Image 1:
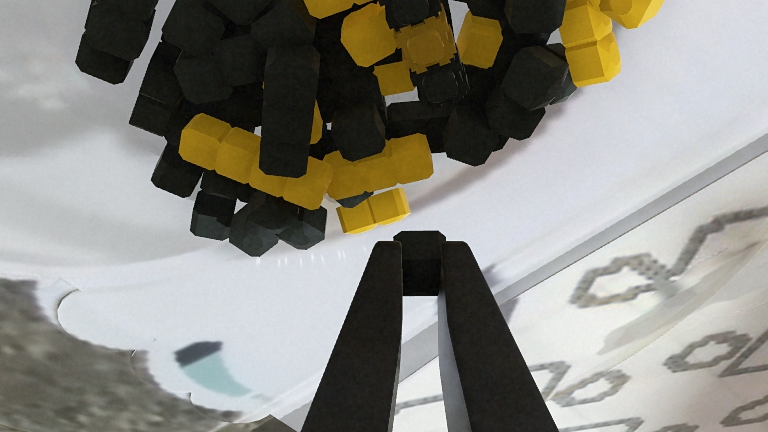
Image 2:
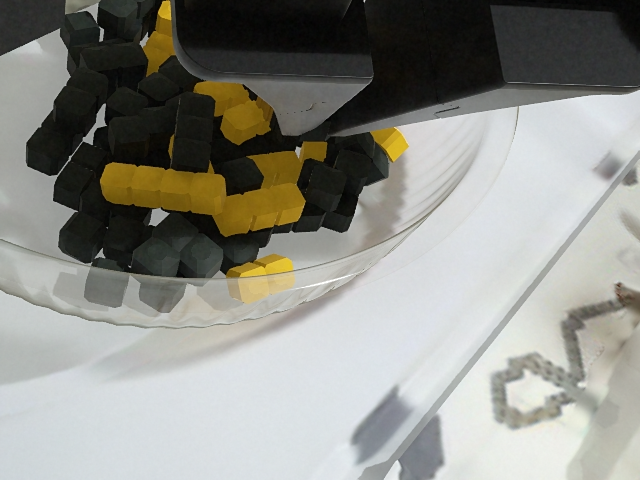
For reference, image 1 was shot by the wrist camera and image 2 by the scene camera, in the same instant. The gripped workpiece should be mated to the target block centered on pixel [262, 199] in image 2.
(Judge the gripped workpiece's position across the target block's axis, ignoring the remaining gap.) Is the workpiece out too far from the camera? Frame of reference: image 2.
Yes
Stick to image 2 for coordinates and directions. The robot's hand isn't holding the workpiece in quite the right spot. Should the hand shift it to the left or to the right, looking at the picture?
It should shift it to the left.
